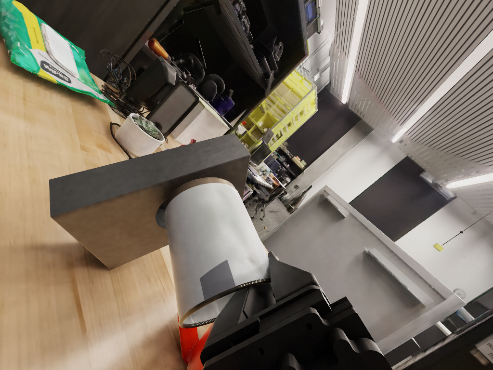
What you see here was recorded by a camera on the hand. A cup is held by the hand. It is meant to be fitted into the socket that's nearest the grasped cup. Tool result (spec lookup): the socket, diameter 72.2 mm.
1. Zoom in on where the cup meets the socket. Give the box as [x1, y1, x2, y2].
[120, 100, 330, 310]
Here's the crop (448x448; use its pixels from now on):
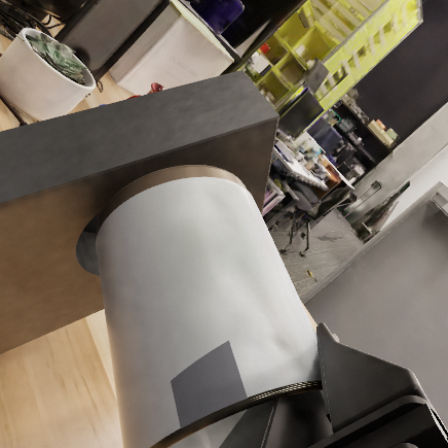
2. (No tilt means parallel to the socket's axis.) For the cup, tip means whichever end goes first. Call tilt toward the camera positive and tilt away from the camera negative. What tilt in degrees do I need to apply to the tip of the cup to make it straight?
+4°
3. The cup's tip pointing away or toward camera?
away
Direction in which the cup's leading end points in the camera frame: [-0.36, -0.72, 0.60]
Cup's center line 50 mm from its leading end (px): (205, 312)
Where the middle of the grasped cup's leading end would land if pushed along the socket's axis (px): (167, 200)
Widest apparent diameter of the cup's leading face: 153 px
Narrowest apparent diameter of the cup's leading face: 89 px
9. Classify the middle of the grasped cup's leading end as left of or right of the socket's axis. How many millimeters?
Right, 12.8 mm
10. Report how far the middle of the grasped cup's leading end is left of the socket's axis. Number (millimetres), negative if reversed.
-12.8
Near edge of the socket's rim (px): (129, 191)
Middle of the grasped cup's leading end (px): (175, 215)
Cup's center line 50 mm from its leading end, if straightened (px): (225, 306)
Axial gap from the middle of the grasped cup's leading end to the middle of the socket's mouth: 9.0 mm
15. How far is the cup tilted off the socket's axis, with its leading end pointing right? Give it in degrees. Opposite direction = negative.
9
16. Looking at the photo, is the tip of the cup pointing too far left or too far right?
It's pointing too far right.
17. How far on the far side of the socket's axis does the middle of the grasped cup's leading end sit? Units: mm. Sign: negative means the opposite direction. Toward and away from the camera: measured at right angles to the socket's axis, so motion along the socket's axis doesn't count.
-17.2
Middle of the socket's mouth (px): (152, 231)
